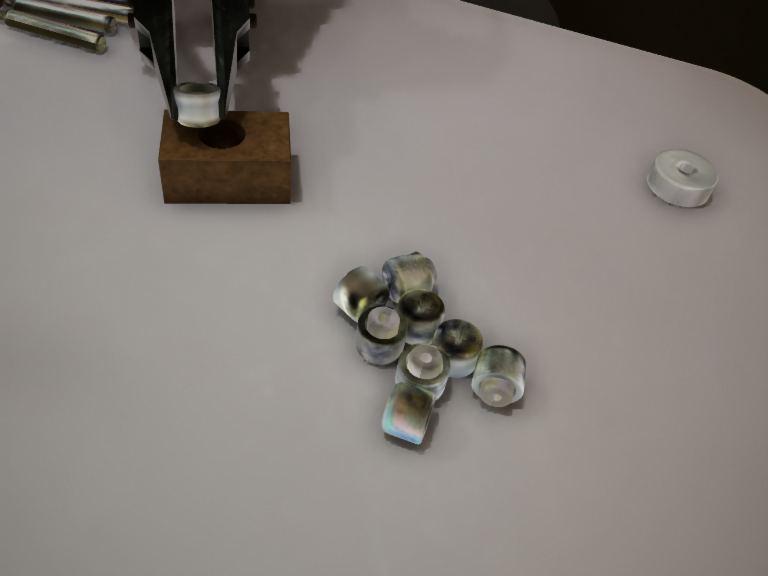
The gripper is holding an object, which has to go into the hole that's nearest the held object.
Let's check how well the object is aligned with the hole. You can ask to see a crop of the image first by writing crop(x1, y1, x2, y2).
crop(150, 30, 310, 190)
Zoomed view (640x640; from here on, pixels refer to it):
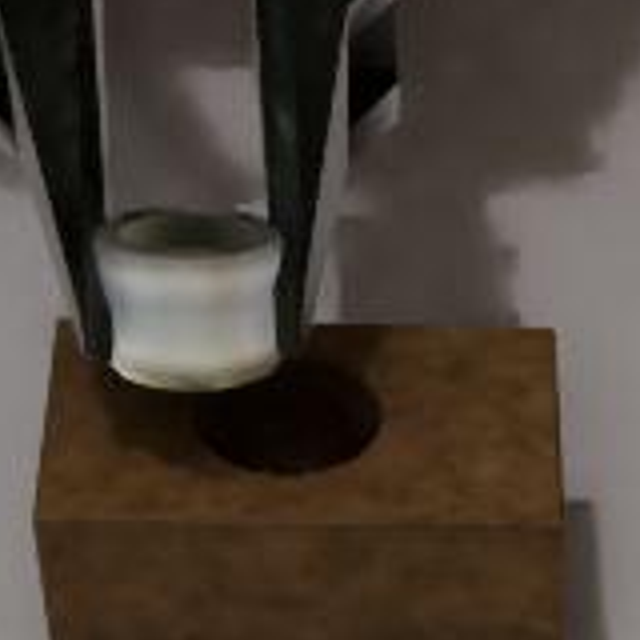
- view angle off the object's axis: 72°
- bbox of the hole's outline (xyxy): [192, 357, 382, 474]
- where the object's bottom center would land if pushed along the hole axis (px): (202, 430)
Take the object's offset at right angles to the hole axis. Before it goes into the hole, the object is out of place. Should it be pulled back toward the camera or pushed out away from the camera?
Pushed out
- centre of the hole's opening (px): (287, 415)
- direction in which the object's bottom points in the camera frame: [-0.05, 0.86, 0.50]
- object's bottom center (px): (196, 370)
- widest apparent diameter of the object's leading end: 177 px
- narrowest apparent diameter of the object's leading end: 55 px
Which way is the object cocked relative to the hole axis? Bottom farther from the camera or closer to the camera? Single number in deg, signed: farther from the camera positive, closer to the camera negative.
-19
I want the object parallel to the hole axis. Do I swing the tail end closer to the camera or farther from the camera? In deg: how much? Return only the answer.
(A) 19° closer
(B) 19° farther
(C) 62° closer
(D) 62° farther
A
